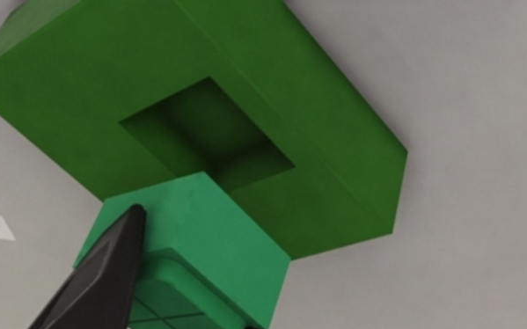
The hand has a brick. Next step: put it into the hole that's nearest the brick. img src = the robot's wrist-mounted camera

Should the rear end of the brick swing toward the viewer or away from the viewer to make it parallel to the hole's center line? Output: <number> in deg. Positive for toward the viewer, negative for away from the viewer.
4
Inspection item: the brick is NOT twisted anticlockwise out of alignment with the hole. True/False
True
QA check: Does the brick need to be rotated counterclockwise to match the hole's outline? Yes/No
Yes
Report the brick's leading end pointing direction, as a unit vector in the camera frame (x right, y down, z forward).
[0.30, -0.79, 0.54]
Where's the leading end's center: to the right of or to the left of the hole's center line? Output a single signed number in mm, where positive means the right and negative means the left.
5.6
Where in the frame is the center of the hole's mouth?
[205, 144]
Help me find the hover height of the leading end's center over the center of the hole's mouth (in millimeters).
33.6 mm
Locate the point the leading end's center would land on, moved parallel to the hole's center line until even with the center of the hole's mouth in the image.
[236, 125]
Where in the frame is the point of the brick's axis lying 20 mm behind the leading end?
[167, 302]
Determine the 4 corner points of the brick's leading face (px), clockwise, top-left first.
[105, 198], [203, 170], [291, 258], [192, 275]
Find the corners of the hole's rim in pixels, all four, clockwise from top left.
[117, 122], [209, 75], [296, 167], [202, 201]
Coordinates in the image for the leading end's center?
[197, 228]
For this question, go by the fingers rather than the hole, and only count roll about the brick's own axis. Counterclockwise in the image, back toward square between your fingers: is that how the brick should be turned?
Yes
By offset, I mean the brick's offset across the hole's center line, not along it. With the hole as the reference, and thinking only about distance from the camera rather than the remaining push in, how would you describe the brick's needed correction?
Further from the camera
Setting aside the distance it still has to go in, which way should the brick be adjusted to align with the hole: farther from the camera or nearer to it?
Farther
